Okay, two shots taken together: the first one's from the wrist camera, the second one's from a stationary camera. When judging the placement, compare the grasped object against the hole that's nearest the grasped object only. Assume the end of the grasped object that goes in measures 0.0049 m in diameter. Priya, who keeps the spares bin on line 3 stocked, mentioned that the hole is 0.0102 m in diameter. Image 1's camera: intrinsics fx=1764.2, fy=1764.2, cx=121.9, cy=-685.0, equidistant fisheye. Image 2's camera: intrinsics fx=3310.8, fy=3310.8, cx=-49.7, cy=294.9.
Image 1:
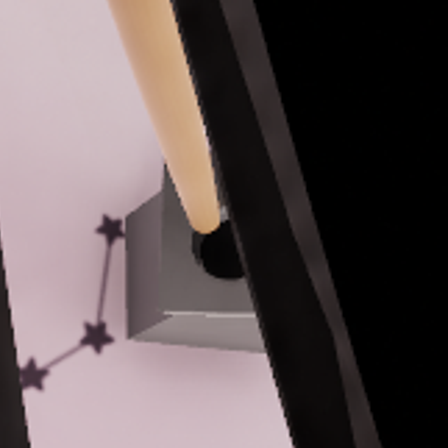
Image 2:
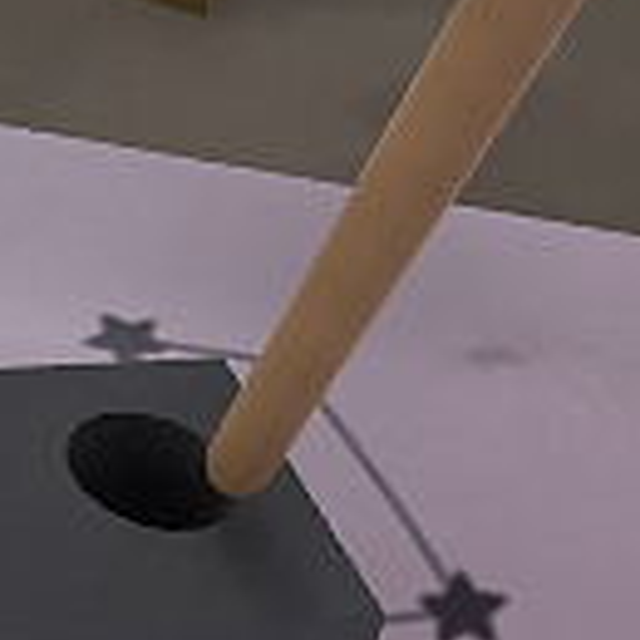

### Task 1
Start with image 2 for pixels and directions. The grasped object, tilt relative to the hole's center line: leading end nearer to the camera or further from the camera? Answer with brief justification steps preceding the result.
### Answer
Leading end at (230, 477)
30 mm back along its center line: (452, 112)
If it were straight, that would be at (397, 48)
The difference has a component of 33.4 px nearer to the camera
At about 9.58 px/mm, that's 33.4 / 9.58 = 3.5 mm
Its rear end leans asin(3.5 / 30) = 7° that way, so its leading end points further from the camera
=> further
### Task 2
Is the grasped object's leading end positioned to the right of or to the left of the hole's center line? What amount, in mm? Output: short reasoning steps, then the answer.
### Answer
Leading end at (230, 477), hole at (151, 470)
Gap along the axis ≈ 1.8 mm
Pushed straight in, it lands at (221, 500)
Its miss has a component of 75.9 px to the right
Scale that way ≈ 17.38 px/mm
Offset = 75.9 / 17.38 = 4.4 mm
=> right, 4.4 mm
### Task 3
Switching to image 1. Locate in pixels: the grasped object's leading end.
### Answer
(205, 221)
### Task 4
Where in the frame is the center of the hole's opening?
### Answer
(230, 243)
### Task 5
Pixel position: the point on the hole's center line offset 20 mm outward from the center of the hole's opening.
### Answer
(225, 235)
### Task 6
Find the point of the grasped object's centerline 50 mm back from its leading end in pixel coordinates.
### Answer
(175, 117)
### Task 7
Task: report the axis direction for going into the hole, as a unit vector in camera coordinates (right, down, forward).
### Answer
[0.09, 0.54, 0.83]
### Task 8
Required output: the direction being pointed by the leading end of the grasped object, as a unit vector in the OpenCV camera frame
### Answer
[0.11, 0.68, 0.73]
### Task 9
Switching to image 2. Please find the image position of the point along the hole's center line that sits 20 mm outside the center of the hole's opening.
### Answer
(253, 195)
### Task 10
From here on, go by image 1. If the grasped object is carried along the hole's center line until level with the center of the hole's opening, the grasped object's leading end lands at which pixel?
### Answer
(206, 222)
